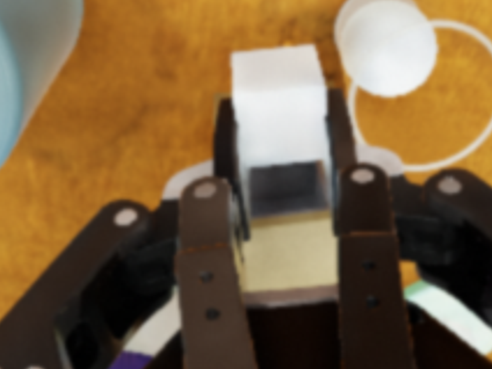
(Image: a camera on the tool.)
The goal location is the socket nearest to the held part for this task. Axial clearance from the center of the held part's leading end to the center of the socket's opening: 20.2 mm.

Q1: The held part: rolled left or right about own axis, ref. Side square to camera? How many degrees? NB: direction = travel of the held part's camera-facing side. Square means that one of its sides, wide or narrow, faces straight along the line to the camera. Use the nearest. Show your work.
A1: Across its leading end, its midline runs from (241, 143) to (322, 134)
Square to the camera, that would run from (241, 142) to (322, 135)
So it's rolled about 2° right
=> right, 2°
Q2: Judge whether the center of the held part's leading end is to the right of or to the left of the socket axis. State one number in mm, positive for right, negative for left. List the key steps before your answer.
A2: Leading end at (282, 139), socket at (281, 187)
Gap along the axis ≈ 20.2 mm
Pushed straight in, it lands at (286, 193)
Its miss has a component of 5.0 px right
Scale that way ≈ 3.15 px/mm
Offset = 5.0 / 3.15 = 1.6 mm
=> 1.6
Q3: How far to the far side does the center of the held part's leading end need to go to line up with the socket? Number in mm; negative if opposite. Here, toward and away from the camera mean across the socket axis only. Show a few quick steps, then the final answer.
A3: Leading end at (282, 139), socket at (281, 187)
Gap along the axis ≈ 20.2 mm
Pushed straight in, it lands at (286, 193)
Its miss has a component of 6.8 px to the near side
Scale that way ≈ 1.87 px/mm
Offset = 6.8 / 1.87 = 3.6 mm
=> 3.6
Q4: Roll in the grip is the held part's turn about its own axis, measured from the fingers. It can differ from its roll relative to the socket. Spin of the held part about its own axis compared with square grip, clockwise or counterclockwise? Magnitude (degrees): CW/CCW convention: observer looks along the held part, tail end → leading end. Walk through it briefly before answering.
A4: Across its leading end, its midline runs from (241, 143) to (322, 134)
Square in the fingers, that would run from (241, 142) to (322, 135)
So it's rolled about 2° counterclockwise
=> counterclockwise, 2°
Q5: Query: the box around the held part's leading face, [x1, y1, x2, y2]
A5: [240, 112, 328, 169]
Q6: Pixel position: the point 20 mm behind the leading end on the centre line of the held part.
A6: (276, 81)
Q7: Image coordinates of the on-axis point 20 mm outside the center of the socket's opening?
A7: (276, 133)
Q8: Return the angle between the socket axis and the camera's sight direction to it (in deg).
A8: 54°
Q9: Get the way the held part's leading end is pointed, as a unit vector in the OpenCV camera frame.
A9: [0.04, 0.77, 0.64]
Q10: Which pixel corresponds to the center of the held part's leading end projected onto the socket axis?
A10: (276, 133)
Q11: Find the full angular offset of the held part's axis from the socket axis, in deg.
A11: 5°
